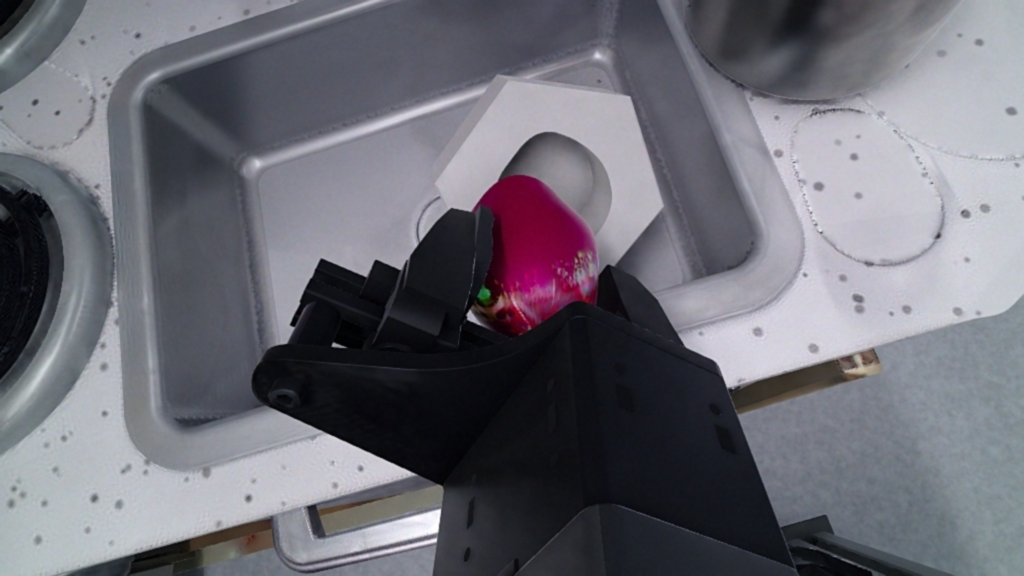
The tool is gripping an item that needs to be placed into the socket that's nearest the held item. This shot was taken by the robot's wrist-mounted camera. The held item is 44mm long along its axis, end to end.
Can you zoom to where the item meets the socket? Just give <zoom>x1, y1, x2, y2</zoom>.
<zoom>340, 40, 660, 360</zoom>
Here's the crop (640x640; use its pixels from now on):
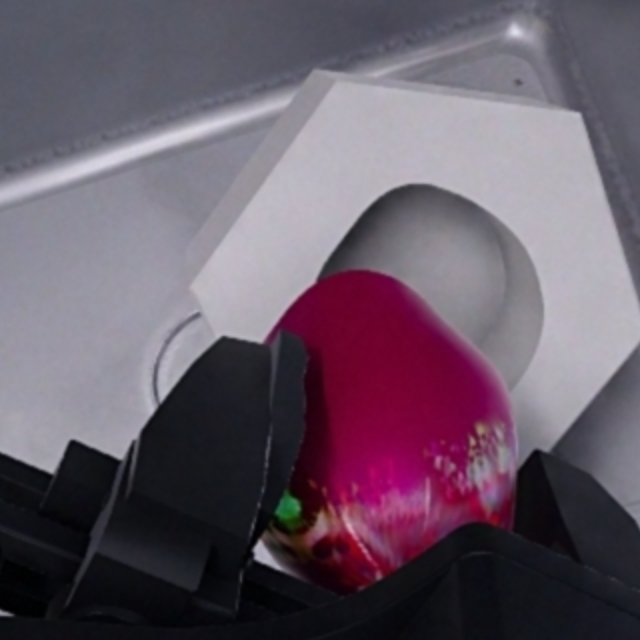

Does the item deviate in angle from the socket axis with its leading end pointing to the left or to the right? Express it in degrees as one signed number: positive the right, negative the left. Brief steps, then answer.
Leading end at (373, 407)
30 mm back along its center line: (377, 521)
If it were straight, that would be at (411, 484)
The difference has a component of 32.7 px to the left
At about 7.86 px/mm, that's 32.7 / 7.86 = 4.2 mm
Its back end leans asin(4.2 / 30) = 8° that way, so its leading end points to the right
=> 8

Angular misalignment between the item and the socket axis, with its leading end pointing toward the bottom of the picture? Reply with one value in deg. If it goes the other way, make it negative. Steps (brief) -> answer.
Leading end at (373, 407)
30 mm back along its center line: (377, 521)
If it were straight, that would be at (411, 484)
The difference has a component of 37.1 px toward the bottom of the picture
At about 7.3 px/mm, that's 37.1 / 7.3 = 5.1 mm
Its back end leans asin(5.1 / 30) = 10° that way, so its leading end points toward the top of the picture
=> -10

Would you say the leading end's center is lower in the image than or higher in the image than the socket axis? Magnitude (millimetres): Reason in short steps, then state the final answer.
Leading end at (373, 407), socket at (427, 312)
Gap along the axis ≈ 38.2 mm
Pushed straight in, it lands at (338, 337)
Its miss has a component of 21.8 px toward the bottom of the picture
Scale that way ≈ 5.5 px/mm
Offset = 21.8 / 5.5 = 4.0 mm
=> lower, 4.0 mm

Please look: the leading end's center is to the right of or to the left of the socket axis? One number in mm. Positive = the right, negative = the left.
-16.0
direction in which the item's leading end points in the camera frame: [0.00, -0.54, 0.84]
